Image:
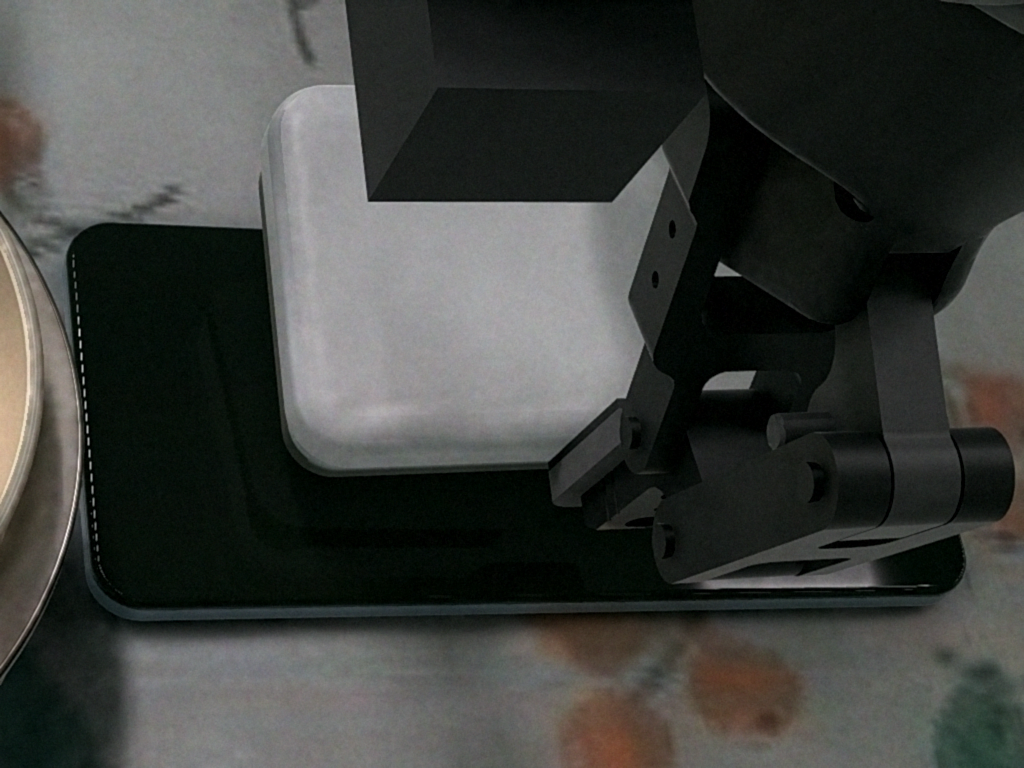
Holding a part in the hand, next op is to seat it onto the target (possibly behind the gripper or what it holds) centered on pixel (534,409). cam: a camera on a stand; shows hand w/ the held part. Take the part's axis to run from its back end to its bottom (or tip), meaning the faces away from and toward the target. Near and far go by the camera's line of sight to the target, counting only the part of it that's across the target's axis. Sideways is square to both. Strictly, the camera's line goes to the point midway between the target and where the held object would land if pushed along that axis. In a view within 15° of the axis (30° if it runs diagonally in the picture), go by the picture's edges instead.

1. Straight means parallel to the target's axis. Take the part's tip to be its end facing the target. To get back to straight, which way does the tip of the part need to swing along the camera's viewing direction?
Toward the camera

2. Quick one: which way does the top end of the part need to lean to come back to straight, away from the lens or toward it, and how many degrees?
Away from the lens, 11°

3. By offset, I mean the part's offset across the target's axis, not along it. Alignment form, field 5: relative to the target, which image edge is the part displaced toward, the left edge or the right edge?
Left edge

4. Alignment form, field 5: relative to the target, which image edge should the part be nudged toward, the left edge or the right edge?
Right edge

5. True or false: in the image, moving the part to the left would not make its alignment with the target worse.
False

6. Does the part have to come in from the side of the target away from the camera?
Yes
